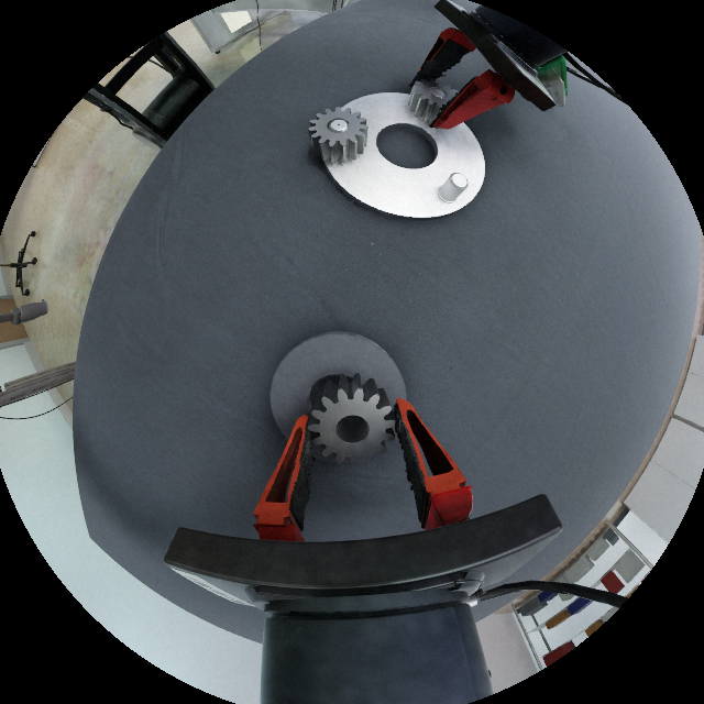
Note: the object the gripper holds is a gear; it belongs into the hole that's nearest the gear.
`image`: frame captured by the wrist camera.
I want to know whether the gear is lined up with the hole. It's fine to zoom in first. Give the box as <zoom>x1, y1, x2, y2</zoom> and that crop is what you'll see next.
<zoom>270, 300, 430, 460</zoom>
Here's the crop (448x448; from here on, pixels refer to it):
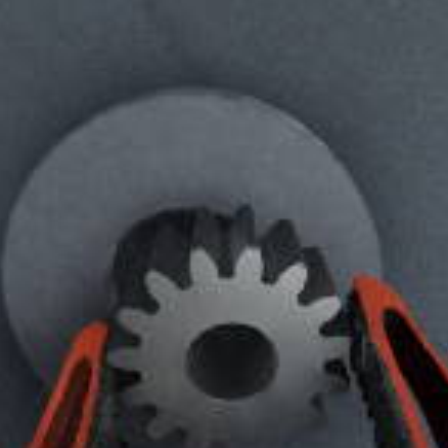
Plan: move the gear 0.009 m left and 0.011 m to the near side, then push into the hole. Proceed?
Not yet. That move goes the wrong way. Shift the gear 0.009 m left and 0.011 m to the far side. Then guide it straight in.
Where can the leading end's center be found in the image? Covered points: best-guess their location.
x=229, y=304
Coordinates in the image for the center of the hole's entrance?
x=188, y=292
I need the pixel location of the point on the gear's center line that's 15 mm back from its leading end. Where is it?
x=230, y=337
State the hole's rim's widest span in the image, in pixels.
173
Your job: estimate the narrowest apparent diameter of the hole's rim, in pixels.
160
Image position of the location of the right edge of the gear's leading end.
x=333, y=311
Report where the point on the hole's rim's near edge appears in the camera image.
x=195, y=207
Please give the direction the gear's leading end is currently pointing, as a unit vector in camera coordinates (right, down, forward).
[-0.02, -0.19, 0.98]
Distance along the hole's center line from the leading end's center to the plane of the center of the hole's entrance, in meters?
0.034 m
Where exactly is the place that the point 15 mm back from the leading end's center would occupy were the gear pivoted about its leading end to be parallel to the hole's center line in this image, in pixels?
x=229, y=335
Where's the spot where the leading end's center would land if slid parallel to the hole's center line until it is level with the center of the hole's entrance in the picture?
x=229, y=252
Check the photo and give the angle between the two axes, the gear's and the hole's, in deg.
1.7
